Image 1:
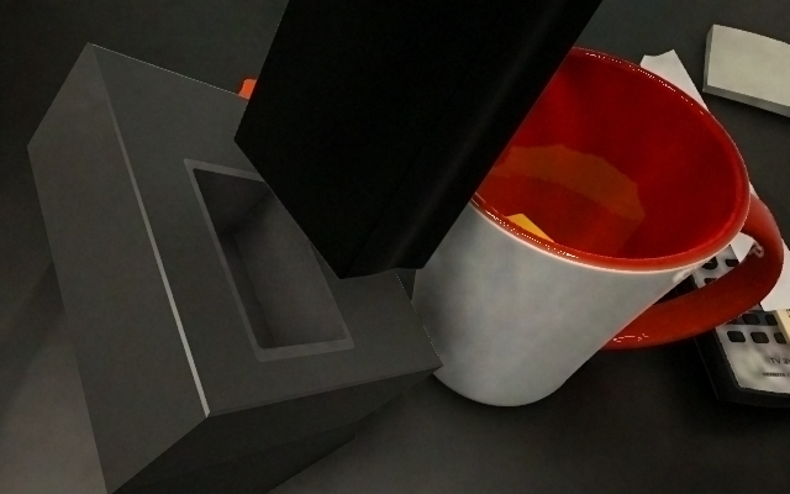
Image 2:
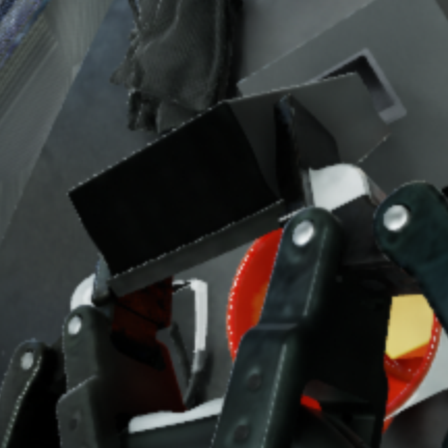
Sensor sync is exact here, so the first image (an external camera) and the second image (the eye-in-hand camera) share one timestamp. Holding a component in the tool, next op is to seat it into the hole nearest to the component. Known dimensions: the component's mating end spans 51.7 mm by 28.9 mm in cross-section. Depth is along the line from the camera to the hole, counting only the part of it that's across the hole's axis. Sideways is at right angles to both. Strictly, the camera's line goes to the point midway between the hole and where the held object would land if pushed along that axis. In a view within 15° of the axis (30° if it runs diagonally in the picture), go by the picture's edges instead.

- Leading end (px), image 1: [325, 205]
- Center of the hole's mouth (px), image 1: [270, 254]
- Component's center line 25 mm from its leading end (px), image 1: [370, 120]
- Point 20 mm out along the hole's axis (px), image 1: [318, 209]
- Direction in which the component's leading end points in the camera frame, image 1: [-0.47, 0.75, 0.47]
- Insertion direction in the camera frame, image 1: [-0.69, 0.57, 0.46]
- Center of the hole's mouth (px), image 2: [334, 109]
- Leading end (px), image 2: [321, 131]
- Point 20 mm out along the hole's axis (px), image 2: [315, 126]
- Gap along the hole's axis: 20.3 mm
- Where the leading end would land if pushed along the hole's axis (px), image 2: [340, 114]
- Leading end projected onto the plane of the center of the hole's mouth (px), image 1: [278, 251]
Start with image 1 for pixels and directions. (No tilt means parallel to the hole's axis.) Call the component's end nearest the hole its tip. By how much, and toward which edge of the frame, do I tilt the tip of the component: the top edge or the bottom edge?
16° toward the top edge
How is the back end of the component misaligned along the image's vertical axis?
Tilted up
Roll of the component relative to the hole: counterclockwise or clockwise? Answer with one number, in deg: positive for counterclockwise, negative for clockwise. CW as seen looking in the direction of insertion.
+1
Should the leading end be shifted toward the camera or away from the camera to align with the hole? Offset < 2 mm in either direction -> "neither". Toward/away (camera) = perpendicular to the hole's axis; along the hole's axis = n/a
Toward
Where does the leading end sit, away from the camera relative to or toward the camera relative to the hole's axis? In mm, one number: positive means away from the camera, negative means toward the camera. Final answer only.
+3.2
